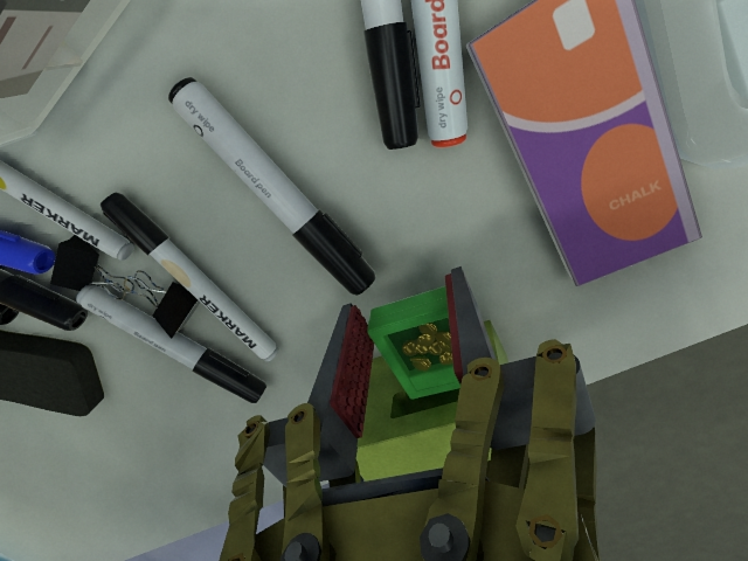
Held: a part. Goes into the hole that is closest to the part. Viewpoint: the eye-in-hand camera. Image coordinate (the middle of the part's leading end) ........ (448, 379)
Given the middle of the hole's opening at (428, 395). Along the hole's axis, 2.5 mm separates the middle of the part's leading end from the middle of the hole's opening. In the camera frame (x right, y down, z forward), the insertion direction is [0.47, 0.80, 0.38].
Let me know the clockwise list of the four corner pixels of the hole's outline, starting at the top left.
(393, 394), (467, 372), (469, 397), (390, 419)

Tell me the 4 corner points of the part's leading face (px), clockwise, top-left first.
(410, 375), (486, 357), (491, 382), (410, 400)

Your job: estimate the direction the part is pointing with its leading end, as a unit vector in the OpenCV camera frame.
[0.43, 0.74, 0.52]

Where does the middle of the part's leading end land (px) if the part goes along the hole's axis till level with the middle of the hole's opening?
(450, 382)

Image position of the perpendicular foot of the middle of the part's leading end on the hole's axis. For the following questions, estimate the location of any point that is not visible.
(426, 392)

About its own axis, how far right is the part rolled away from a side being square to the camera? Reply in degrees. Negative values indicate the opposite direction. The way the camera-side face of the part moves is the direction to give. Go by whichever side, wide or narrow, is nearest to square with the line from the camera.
-18

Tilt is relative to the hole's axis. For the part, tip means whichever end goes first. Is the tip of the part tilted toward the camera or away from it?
away

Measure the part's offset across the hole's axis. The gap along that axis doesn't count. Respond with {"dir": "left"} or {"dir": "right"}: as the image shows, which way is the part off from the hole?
{"dir": "right"}
